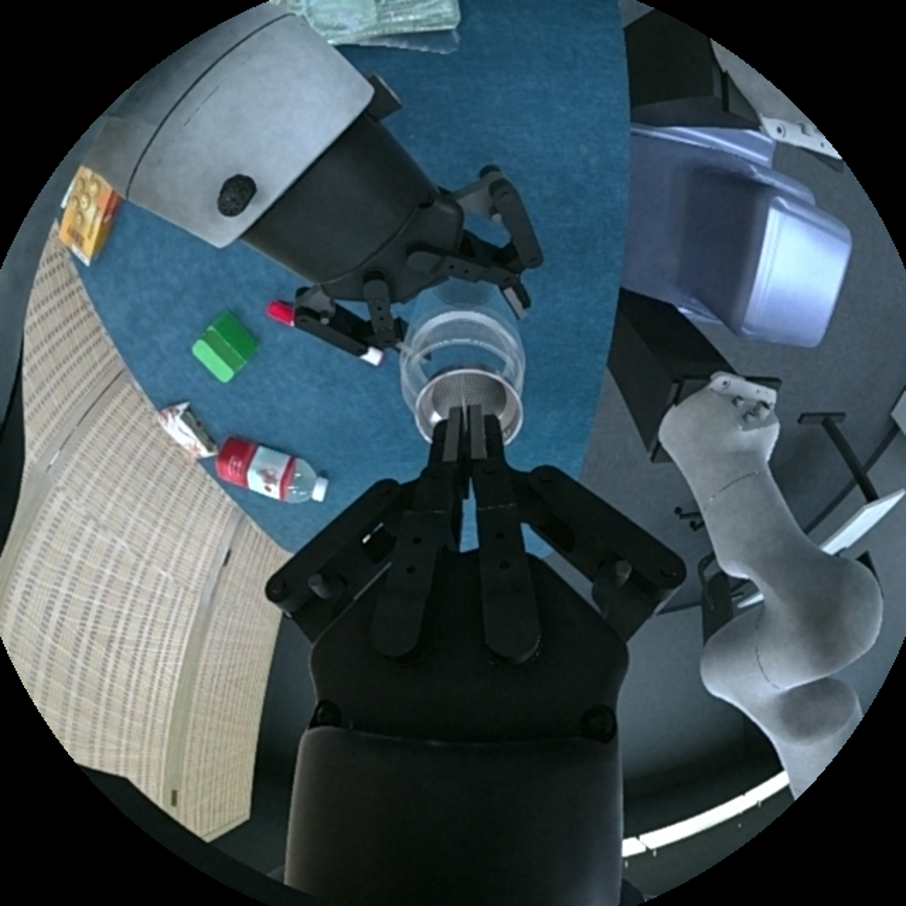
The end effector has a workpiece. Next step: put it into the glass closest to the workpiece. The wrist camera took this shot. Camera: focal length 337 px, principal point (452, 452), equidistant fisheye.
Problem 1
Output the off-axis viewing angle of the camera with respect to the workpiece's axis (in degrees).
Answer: 34
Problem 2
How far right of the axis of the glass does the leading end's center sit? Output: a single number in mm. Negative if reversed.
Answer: +3.8
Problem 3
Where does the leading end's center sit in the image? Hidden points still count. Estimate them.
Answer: (469, 399)
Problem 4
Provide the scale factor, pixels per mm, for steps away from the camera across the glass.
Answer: 1.5
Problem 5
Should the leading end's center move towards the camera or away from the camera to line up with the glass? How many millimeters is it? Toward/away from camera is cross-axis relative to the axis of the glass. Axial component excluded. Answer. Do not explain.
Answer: 2.3 mm towards
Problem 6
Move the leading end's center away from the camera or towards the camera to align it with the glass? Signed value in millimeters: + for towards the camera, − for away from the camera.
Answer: +2.3
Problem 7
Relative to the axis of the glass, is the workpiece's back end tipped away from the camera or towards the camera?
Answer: towards
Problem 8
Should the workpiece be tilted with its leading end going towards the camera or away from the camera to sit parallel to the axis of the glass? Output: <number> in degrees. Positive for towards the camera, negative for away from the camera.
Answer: +6
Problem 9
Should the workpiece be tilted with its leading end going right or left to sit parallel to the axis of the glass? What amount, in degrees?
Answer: 1 degree left
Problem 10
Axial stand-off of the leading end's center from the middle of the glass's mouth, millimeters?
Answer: 4.1 mm
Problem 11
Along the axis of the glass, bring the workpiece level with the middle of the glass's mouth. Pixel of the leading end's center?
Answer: (469, 394)
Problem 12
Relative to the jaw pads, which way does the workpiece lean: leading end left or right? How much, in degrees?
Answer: Unclear from this view: probably between 11 degrees left and 31 degrees right. I'd look again from closer, or from another side.
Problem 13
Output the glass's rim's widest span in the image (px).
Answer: 109
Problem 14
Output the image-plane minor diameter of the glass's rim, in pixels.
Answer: 84
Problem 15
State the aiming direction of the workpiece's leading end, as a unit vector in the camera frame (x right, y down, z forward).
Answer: [0.05, -0.68, 0.73]
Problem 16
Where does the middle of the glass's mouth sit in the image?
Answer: (461, 391)
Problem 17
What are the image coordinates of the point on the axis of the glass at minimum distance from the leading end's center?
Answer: (461, 396)
